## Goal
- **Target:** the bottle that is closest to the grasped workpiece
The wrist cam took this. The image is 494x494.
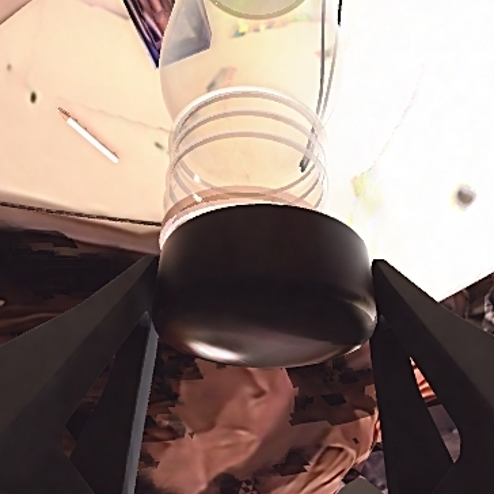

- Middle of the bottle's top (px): (244, 252)
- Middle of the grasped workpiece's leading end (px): (265, 265)
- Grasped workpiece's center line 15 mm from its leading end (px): (264, 317)
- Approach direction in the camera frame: [0.00, -0.72, 0.69]
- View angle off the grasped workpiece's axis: 60°
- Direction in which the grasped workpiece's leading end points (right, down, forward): [0.01, -0.73, 0.69]
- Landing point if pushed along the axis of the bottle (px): (265, 247)
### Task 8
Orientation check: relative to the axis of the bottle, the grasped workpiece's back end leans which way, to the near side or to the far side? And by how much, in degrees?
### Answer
0°
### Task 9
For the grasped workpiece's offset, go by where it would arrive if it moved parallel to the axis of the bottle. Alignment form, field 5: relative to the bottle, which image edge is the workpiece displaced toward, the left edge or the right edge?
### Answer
Right edge
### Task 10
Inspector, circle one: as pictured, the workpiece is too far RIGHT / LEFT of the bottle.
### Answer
Right
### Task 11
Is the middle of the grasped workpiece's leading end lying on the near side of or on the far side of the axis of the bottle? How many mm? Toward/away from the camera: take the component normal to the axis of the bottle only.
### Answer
2.8 mm to the near side
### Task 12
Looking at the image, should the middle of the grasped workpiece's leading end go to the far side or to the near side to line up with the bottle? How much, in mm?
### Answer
2.8 mm to the far side
